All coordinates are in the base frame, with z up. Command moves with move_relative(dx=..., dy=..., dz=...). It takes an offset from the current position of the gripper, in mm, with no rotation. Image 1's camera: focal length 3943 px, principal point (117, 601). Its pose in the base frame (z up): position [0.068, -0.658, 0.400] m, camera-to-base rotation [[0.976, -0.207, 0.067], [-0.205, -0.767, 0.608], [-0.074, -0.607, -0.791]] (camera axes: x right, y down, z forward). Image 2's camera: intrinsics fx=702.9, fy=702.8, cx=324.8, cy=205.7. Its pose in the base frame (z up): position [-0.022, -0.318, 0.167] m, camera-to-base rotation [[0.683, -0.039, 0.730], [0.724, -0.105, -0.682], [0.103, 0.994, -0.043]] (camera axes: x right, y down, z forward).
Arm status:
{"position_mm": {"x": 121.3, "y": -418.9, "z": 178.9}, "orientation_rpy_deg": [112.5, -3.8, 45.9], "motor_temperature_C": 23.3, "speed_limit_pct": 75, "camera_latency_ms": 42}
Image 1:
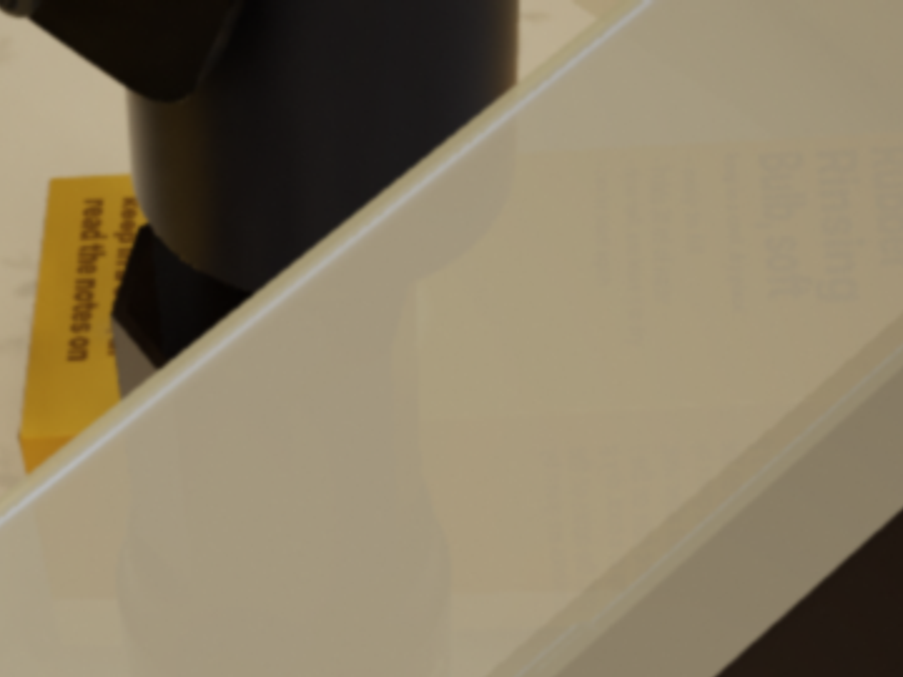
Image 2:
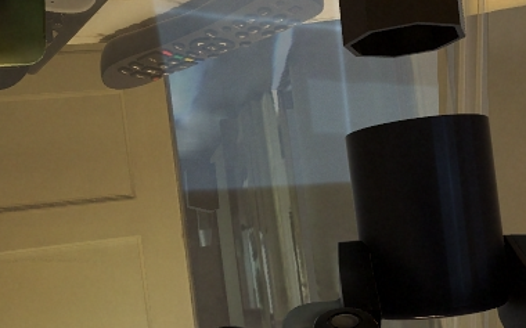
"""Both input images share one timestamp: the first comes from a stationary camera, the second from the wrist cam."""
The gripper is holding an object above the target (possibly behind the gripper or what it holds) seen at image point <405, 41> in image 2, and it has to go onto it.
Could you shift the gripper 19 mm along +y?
move_relative(dx=0.0, dy=19.0, dz=0.0)
